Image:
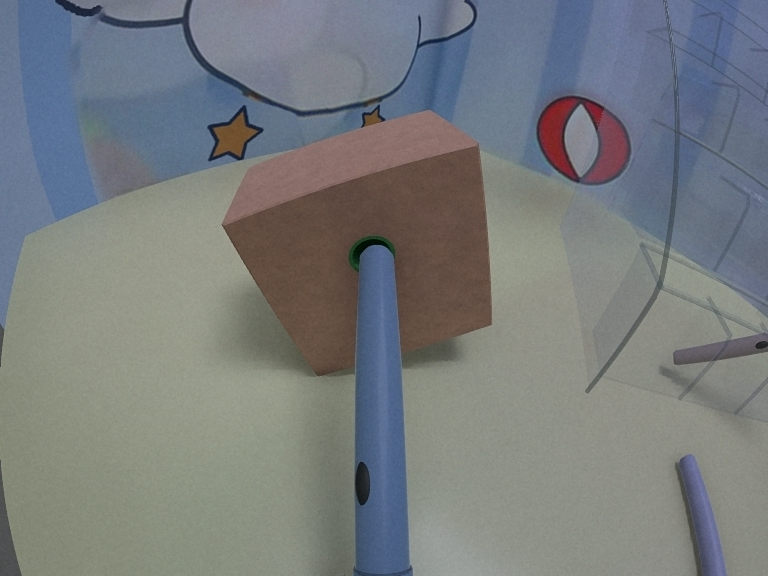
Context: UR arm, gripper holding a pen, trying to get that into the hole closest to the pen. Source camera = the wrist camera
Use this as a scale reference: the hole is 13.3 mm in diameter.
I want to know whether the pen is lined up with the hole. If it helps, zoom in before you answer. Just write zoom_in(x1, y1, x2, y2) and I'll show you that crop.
zoom_in(260, 160, 520, 420)
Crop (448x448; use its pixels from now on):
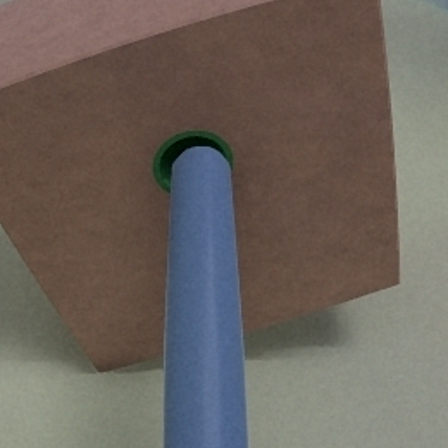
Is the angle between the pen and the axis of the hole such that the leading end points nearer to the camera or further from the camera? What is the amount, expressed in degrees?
Nearer, 18°
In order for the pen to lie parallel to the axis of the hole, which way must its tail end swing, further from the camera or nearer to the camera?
Nearer
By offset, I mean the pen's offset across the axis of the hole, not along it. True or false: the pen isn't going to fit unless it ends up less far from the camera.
False
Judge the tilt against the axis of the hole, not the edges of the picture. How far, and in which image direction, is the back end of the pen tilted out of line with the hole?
11° to the left
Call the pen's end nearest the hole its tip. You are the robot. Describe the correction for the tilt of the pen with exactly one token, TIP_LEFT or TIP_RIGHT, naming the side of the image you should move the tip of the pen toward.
TIP_LEFT
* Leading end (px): (200, 159)
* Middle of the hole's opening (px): (193, 165)
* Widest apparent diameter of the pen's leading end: 54 px
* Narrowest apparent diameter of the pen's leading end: 32 px
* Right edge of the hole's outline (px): (226, 156)
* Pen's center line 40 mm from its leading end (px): (204, 387)
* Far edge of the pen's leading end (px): (206, 175)
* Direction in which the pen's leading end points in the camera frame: [-0.02, -0.86, 0.52]
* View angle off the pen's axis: 53°
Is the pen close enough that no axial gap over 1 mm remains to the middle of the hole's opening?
No
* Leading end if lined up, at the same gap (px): (201, 197)
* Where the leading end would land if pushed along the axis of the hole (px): (192, 129)
